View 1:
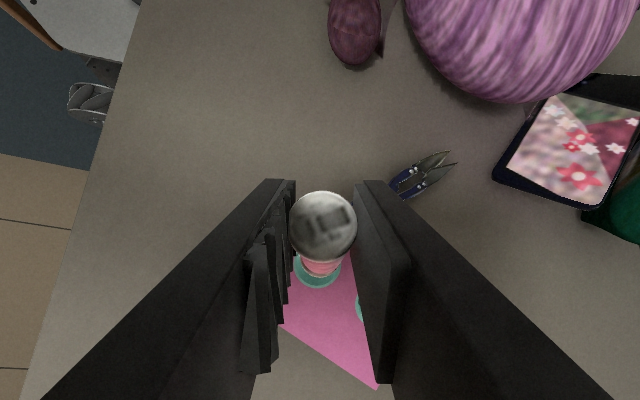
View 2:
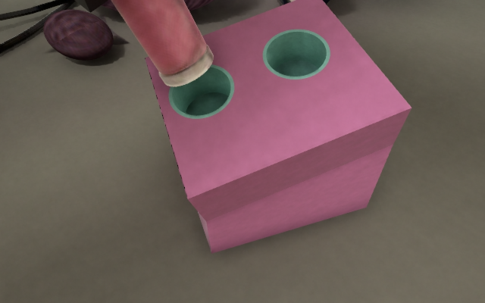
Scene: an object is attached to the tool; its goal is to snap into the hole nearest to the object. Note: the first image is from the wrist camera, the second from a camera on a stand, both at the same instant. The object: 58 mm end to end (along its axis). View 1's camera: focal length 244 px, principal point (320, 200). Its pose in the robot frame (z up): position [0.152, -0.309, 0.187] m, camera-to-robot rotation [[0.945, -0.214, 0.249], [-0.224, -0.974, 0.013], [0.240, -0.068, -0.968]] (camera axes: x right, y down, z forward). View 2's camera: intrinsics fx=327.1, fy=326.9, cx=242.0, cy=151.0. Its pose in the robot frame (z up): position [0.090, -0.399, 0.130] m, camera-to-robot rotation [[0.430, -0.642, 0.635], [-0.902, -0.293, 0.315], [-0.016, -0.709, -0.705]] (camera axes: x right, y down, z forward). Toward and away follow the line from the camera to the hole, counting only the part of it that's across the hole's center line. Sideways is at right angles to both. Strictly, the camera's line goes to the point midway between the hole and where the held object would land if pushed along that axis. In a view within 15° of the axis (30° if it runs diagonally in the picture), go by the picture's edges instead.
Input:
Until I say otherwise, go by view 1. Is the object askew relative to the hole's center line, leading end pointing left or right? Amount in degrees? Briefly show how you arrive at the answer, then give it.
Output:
Leading end at (320, 255)
50 mm back along its center line: (322, 230)
If it were straight, that would be at (310, 294)
The difference has a component of 10.8 px right
At about 3.28 px/mm, that's 10.8 / 3.28 = 3.3 mm
Its back end leans asin(3.3 / 50) = 4° that way, so its leading end points left
So: left, 4°

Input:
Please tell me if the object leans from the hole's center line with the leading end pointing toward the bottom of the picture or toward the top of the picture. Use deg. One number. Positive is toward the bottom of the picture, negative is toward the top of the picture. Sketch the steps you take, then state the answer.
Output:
Leading end at (320, 255)
50 mm back along its center line: (322, 230)
If it were straight, that would be at (310, 294)
The difference has a component of 60.9 px toward the top of the picture
At about 3.28 px/mm, that's 60.9 / 3.28 = 18.6 mm
Its back end leans asin(18.6 / 50) = 22° that way, so its leading end points toward the bottom of the picture
So: 22

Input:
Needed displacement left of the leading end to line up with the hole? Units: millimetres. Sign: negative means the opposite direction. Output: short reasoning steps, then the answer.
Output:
Leading end at (320, 255), hole at (317, 263)
Gap along the axis ≈ 6.0 mm
Pushed straight in, it lands at (321, 253)
Its miss has a component of 4.2 px right
Scale that way ≈ 1.9 px/mm
Offset = 4.2 / 1.9 = 2.2 mm
So: 2.2

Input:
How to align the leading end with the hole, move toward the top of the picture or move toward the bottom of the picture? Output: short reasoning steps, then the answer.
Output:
Leading end at (320, 255), hole at (317, 263)
Gap along the axis ≈ 6.0 mm
Pushed straight in, it lands at (321, 253)
Its miss has a component of 10.9 px toward the top of the picture
Scale that way ≈ 1.9 px/mm
Offset = 10.9 / 1.9 = 5.7 mm
So: down

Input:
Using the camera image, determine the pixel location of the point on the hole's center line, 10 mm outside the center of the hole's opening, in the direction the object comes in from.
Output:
(315, 269)

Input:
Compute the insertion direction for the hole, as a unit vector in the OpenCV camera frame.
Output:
[0.06, 0.00, 1.00]

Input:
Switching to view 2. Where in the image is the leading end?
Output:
(189, 69)

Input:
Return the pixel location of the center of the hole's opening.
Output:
(201, 90)

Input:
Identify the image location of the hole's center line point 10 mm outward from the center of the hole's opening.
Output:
(193, 71)

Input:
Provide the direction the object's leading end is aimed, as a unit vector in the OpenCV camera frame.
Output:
[0.39, 0.67, 0.64]

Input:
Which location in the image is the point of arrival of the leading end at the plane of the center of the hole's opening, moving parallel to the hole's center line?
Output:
(193, 80)
